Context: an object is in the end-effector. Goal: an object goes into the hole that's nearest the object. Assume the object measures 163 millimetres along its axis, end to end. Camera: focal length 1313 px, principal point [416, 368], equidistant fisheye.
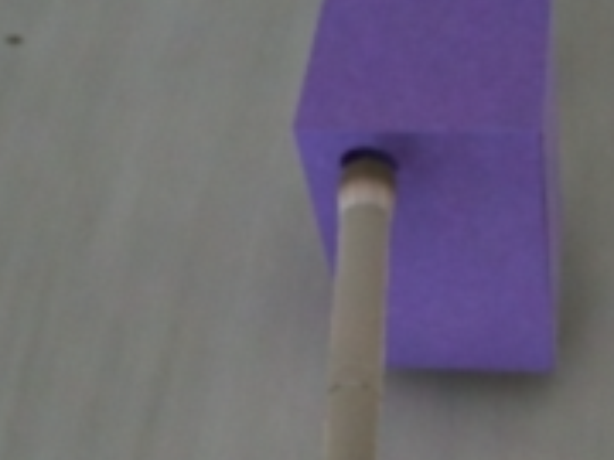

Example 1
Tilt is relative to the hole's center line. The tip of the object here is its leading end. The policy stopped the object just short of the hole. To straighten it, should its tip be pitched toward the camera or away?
Its tip should be pitched toward the camera.
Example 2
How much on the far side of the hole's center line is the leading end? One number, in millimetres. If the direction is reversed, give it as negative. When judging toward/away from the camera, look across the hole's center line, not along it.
-7
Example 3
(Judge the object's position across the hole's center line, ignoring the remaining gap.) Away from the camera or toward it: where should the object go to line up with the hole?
Away from it
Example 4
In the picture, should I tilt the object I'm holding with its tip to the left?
No
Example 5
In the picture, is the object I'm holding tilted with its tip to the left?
Yes
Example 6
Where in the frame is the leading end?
[368, 166]
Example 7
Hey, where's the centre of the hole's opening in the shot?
[369, 164]
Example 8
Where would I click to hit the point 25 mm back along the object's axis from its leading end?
[361, 271]
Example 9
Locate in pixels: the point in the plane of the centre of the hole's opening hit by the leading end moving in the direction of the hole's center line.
[373, 141]
